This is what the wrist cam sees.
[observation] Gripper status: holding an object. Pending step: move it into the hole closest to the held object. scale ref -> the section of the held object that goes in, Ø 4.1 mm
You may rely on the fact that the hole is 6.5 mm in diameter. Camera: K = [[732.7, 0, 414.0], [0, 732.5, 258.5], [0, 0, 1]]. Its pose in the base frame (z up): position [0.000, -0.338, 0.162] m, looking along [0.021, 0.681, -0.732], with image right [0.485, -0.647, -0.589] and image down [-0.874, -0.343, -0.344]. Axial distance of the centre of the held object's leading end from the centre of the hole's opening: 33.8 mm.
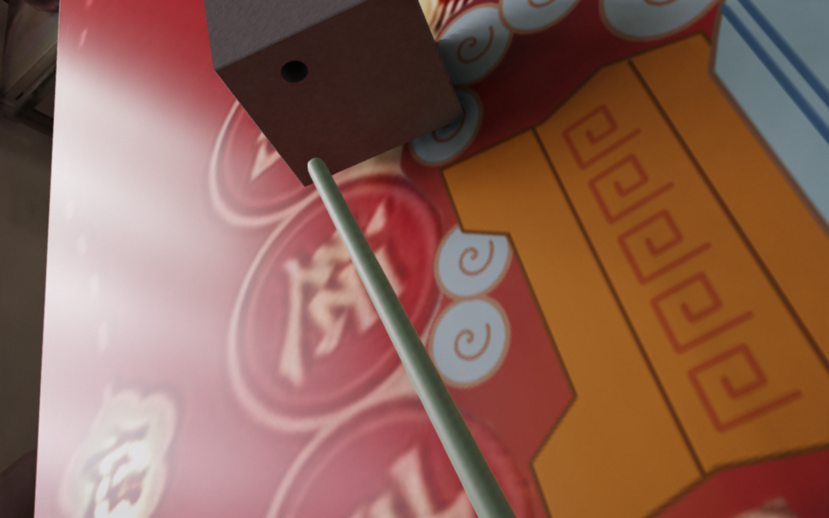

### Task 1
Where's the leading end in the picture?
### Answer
(313, 161)

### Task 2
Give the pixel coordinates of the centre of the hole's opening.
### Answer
(294, 71)

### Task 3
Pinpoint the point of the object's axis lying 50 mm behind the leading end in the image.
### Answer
(411, 351)

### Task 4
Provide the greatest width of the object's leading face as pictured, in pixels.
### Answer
17 px

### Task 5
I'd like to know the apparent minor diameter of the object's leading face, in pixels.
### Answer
12 px

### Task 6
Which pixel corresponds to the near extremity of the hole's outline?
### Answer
(291, 60)

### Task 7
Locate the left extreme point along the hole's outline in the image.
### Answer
(280, 74)

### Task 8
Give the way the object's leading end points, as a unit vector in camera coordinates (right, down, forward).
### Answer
[-0.42, -0.73, 0.54]

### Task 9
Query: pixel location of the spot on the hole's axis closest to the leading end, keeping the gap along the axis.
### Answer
(318, 172)

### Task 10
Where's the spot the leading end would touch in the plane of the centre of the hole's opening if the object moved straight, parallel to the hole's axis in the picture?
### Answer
(290, 60)

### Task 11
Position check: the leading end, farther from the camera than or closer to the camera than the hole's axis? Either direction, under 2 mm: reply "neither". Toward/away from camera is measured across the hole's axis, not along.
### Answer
Closer

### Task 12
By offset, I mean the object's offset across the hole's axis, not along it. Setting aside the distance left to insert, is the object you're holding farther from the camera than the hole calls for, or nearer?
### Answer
Nearer

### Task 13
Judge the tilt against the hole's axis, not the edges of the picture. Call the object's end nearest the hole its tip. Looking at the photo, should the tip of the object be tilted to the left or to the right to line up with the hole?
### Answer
To the right.

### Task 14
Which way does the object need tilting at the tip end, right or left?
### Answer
Right

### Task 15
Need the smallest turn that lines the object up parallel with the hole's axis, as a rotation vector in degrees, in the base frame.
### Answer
[-5, 4, -9]

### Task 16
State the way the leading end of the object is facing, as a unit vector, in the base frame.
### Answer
[0.45, 0.89, 0.10]

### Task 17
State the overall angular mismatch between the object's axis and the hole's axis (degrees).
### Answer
10.5 degrees
